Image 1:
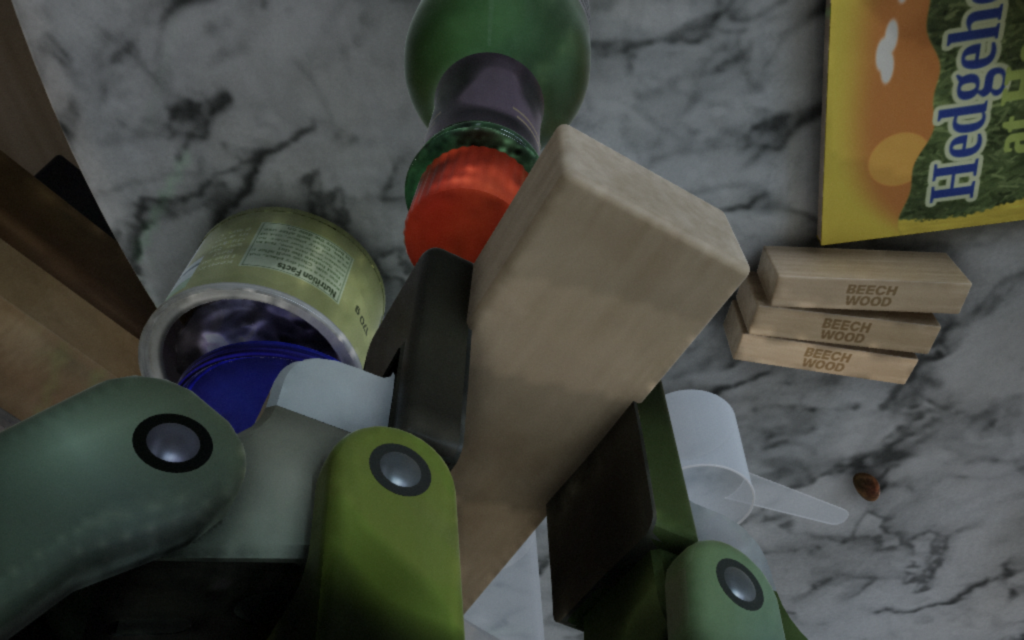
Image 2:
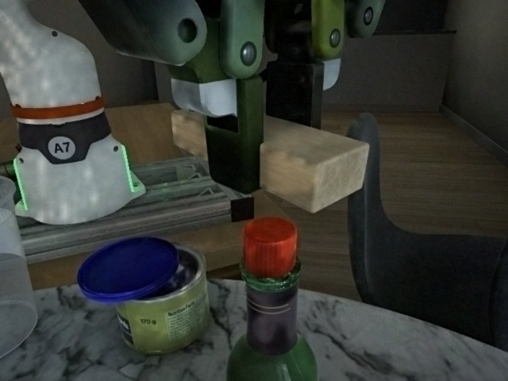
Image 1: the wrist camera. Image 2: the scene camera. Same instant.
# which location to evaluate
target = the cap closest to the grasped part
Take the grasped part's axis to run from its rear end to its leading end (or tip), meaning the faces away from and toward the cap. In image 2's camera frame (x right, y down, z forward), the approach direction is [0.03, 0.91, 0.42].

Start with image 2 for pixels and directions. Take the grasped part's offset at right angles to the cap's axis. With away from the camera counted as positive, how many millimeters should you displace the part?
6 mm
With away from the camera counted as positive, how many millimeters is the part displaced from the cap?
-6 mm
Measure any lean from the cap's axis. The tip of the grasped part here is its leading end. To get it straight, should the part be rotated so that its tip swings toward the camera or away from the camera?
Toward the camera
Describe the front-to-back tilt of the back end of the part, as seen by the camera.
Leaning toward the camera
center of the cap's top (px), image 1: (468, 245)
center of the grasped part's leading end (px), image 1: (502, 373)
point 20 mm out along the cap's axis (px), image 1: (458, 312)
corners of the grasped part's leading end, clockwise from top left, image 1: (560, 118), (728, 209), (461, 551), (324, 501)
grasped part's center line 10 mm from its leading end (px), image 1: (501, 418)
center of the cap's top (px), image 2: (270, 228)
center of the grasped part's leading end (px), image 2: (256, 166)
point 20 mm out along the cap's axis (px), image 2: (269, 185)
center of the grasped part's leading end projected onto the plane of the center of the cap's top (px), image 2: (258, 236)
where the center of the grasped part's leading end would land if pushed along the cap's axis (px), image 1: (510, 260)
